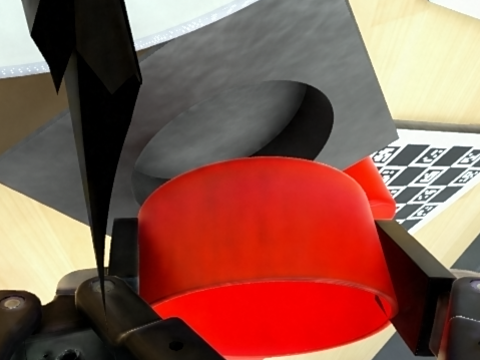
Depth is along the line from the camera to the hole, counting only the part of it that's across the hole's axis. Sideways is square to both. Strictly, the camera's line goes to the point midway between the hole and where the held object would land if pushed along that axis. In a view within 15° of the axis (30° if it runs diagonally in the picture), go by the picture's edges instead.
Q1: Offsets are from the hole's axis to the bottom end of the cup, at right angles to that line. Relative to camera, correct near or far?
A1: Far
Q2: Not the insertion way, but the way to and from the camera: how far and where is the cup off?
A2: 11.8 mm too close to the camera
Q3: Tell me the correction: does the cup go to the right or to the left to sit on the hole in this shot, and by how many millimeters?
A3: To the right, 3.3 millimeters
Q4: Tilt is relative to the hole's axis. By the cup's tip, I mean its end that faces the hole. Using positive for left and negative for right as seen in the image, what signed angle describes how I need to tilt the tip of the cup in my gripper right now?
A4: 16.4°
